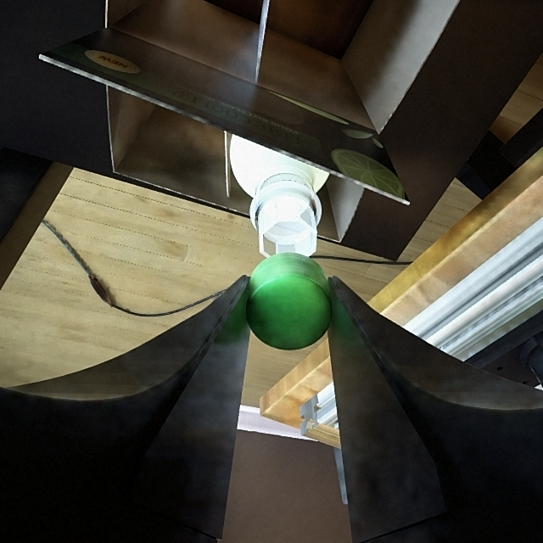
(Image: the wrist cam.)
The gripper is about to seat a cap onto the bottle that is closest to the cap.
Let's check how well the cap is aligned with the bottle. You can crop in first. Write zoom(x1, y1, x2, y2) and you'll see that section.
zoom(210, 190, 410, 390)
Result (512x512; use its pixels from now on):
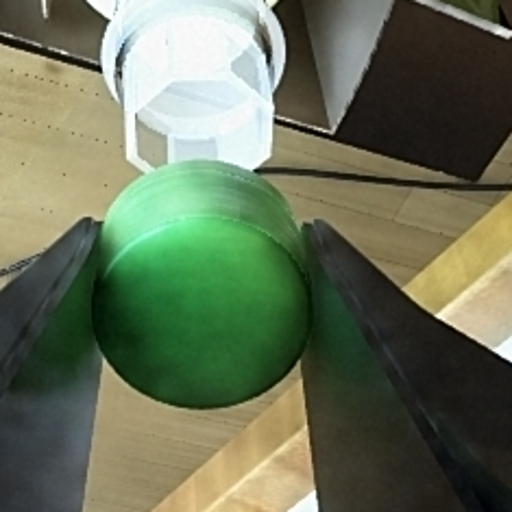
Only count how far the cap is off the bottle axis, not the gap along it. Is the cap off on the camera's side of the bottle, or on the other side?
the other side
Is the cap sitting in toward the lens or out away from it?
out
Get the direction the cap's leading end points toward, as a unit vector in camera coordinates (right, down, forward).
[0.02, -0.39, 0.92]
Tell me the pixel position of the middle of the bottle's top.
[198, 133]
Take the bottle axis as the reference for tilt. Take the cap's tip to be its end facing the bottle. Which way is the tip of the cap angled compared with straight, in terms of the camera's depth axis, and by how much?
Away from the camera, 17°
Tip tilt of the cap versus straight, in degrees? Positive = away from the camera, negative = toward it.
+17°
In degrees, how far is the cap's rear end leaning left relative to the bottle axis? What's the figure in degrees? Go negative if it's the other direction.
+1
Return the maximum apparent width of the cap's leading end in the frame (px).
205
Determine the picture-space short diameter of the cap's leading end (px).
184
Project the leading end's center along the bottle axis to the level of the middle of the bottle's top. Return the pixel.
[196, 180]
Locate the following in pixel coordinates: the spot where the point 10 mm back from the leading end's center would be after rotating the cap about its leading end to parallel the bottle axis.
[204, 311]
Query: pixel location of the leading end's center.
[200, 254]
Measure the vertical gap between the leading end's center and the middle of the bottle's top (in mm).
14.9
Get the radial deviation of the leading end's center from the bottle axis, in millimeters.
7.9
